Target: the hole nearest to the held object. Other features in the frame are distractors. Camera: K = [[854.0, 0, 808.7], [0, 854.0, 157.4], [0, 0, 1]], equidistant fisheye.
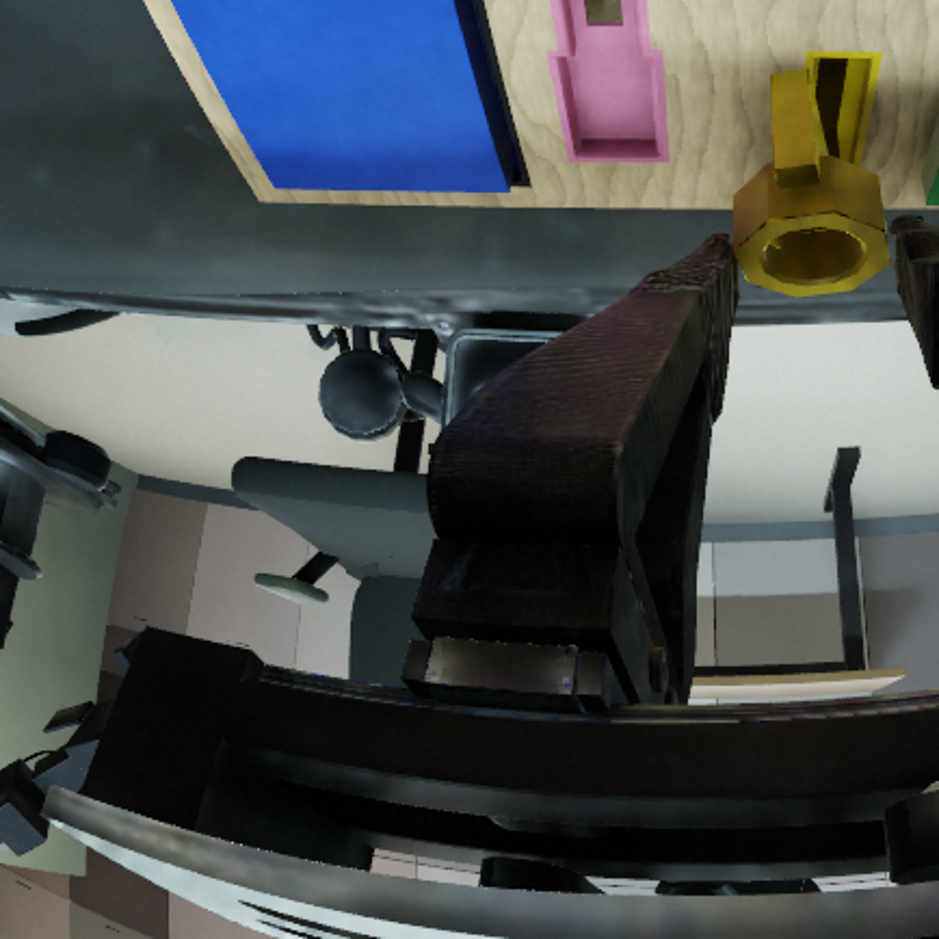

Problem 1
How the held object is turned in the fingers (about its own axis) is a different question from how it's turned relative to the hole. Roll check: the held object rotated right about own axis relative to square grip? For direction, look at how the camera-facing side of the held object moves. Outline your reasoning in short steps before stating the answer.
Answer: Across its leading end, its midline runs from (787, 137) to (823, 132)
Square in the fingers, that would run from (787, 135) to (823, 133)
So it's rolled about 8° left
=> No

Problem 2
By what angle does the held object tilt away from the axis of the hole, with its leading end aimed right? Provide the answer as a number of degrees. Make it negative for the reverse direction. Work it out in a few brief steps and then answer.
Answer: Leading end at (805, 134)
20 mm back along its center line: (811, 220)
If it were straight, that would be at (811, 220)
The difference has a component of 0.6 px left
At about 5.63 px/mm, that's 0.6 / 5.63 = 0.1 mm
Its rear end leans asin(0.1 / 20) = 0° that way
=> 0

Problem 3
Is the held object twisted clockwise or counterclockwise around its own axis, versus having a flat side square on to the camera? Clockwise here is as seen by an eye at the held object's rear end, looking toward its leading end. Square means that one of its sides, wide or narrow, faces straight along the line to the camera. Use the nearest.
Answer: Counterclockwise

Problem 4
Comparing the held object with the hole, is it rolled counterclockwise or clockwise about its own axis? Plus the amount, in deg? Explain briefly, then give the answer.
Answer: Across its leading end, its midline runs from (787, 137) to (823, 132)
Matched to the hole, that would run from (787, 134) to (823, 135)
So it's rolled about 14° counterclockwise
=> Counterclockwise, 14°
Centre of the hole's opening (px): (832, 131)
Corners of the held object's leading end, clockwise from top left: (769, 73), (808, 67), (835, 187), (802, 191)
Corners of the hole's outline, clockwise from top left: (817, 58), (870, 60), (845, 191), (800, 191)
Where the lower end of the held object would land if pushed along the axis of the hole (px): (805, 132)
